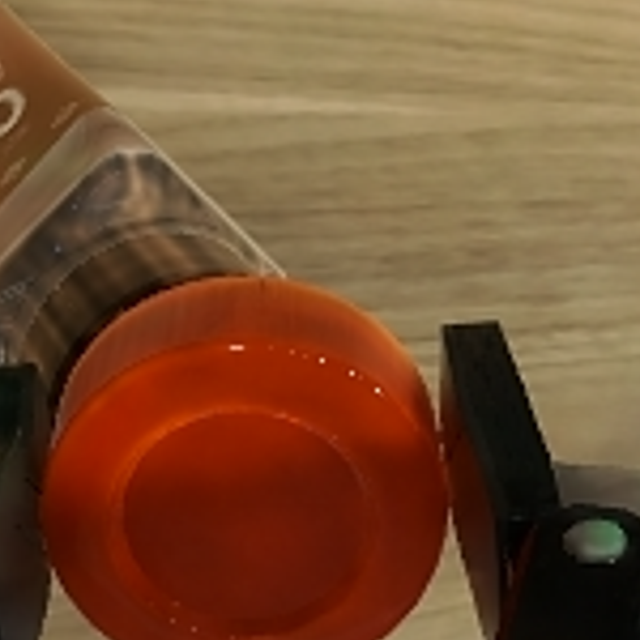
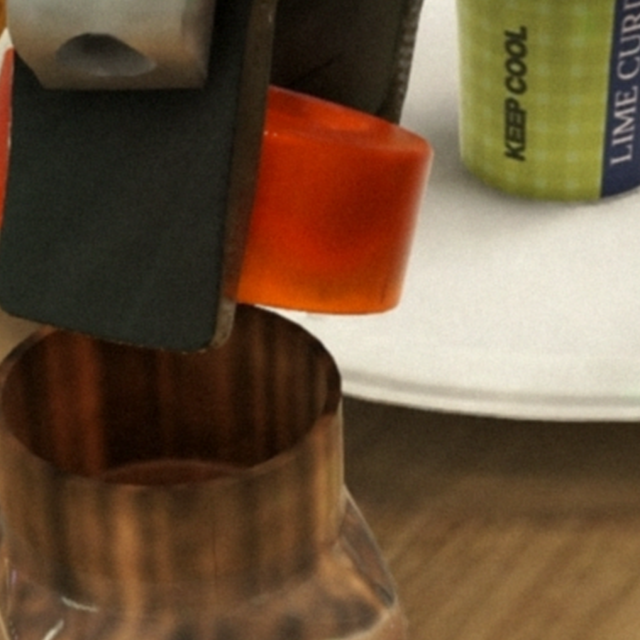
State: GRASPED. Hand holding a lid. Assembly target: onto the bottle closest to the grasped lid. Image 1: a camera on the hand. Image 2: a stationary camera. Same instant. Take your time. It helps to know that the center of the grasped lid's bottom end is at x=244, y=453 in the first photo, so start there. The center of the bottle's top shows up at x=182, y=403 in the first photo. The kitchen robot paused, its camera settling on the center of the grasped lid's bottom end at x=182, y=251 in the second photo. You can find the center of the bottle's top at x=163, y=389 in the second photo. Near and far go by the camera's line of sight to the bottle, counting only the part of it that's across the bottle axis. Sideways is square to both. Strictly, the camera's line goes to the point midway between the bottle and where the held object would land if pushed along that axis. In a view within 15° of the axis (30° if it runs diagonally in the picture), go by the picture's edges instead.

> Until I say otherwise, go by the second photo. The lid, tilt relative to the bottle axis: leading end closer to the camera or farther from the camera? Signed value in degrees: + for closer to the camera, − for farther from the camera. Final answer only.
22

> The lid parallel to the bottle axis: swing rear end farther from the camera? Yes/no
No

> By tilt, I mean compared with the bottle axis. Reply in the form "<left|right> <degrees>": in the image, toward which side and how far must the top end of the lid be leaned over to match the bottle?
left 17

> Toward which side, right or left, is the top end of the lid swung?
right

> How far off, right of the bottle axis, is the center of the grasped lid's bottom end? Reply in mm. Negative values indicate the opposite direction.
3

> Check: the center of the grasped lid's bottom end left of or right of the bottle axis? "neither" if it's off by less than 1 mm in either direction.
Right

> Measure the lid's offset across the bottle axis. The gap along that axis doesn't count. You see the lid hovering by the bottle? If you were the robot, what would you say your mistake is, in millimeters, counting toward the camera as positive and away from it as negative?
+2 mm

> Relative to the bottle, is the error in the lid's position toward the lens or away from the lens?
Toward the lens
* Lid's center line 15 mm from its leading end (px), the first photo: x=242, y=521
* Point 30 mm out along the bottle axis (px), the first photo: x=289, y=535
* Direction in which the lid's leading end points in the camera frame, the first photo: [0.07, -0.50, 0.87]
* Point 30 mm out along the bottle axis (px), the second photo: x=148, y=136
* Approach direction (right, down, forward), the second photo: [0.09, 0.80, 0.59]
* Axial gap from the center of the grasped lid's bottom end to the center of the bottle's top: 18 mm
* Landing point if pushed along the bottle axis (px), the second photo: x=190, y=397
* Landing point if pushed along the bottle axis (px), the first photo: x=184, y=381

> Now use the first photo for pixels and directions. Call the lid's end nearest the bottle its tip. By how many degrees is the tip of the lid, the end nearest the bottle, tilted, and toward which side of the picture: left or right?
19° to the right

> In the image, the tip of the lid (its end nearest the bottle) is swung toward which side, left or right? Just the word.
right
